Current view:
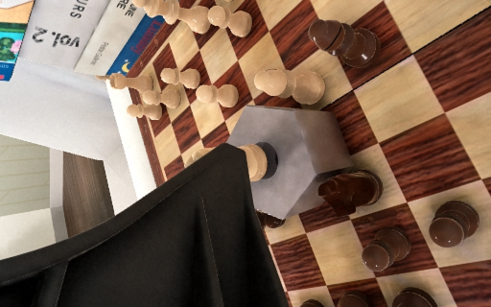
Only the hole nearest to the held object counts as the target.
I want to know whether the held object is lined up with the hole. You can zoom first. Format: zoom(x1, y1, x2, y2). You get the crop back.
zoom(210, 110, 310, 210)
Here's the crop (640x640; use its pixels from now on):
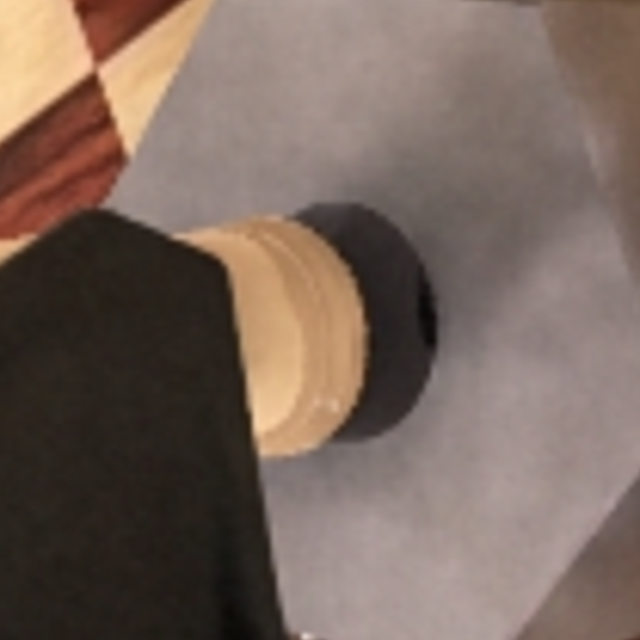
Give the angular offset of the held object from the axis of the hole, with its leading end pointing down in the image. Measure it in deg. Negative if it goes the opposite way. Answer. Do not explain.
0.4
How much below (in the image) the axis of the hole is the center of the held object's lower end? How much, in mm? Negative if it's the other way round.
0
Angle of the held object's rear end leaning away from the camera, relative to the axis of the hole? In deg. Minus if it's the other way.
1.0
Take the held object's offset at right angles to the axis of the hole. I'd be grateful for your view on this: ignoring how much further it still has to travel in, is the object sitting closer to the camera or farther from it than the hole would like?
farther
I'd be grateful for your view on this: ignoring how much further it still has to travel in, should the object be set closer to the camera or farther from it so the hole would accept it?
closer
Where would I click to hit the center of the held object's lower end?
[280, 335]
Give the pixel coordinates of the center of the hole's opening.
[339, 321]
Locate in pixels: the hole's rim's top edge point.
[323, 201]
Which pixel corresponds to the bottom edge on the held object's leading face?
[295, 452]
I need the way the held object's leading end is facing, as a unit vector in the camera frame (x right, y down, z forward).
[0.69, -0.06, 0.72]
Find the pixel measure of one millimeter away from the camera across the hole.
10.0
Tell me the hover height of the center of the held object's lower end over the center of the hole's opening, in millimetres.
5 mm
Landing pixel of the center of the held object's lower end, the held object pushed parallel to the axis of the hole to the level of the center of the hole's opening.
[322, 329]
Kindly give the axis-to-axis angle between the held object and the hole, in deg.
1.1°
